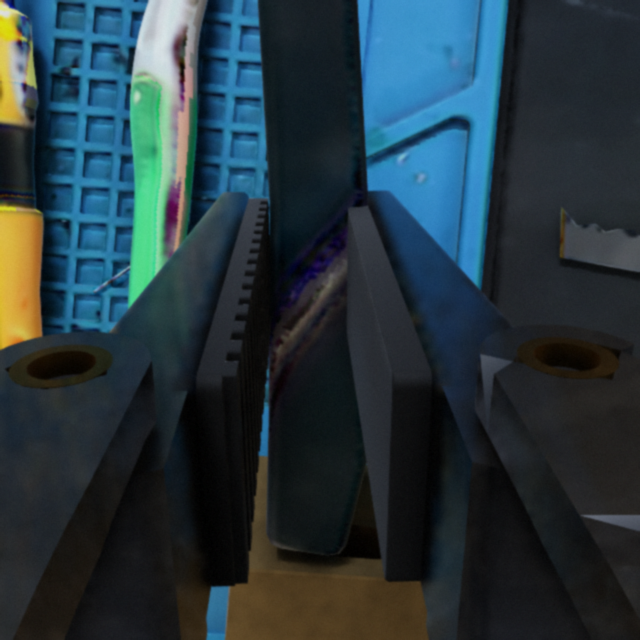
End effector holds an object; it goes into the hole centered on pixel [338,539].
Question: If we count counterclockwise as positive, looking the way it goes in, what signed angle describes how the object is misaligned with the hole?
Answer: -3°
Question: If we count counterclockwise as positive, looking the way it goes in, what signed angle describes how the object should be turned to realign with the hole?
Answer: 3°
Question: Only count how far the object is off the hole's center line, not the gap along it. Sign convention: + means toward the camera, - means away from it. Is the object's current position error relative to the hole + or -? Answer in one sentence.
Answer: The error is +.
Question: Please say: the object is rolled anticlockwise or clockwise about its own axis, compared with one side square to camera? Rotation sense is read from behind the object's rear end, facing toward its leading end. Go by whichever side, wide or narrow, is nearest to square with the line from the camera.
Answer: Clockwise
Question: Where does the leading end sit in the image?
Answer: [314, 545]
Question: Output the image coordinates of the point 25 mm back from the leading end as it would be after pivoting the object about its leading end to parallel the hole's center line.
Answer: [331, 426]
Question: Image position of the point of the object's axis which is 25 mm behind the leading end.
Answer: [312, 425]
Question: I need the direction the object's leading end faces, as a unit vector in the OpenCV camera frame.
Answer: [0.01, 0.94, 0.35]
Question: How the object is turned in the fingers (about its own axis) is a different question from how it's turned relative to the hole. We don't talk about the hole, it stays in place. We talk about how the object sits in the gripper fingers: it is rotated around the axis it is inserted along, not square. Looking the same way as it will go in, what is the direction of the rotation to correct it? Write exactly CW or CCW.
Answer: CCW
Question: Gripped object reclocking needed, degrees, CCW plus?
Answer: +2°
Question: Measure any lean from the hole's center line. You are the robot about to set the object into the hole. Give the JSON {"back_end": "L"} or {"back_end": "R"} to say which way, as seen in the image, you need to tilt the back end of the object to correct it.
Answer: {"back_end": "R"}
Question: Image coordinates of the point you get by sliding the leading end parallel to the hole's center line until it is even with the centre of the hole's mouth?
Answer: [313, 557]
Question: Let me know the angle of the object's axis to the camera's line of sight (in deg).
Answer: 52
